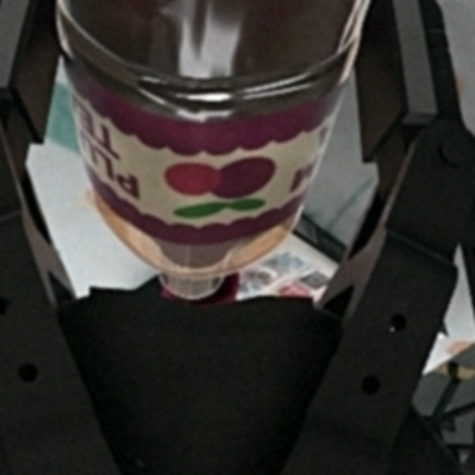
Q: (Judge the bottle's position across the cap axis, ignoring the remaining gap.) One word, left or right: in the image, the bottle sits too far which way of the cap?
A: left
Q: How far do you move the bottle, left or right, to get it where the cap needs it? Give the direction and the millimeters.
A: 4 mm right
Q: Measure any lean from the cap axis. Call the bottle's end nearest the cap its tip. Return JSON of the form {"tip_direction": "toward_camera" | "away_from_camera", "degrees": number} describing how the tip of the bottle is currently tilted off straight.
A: {"tip_direction": "away_from_camera", "degrees": 12}
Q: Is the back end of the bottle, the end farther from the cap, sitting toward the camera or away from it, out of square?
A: Toward the camera
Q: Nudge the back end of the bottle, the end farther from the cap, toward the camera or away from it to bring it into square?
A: Away from it
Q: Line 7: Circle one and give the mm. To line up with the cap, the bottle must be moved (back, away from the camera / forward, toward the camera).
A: Back, away from the camera, 4 mm
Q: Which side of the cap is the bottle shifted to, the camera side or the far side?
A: The camera side, 4 mm.
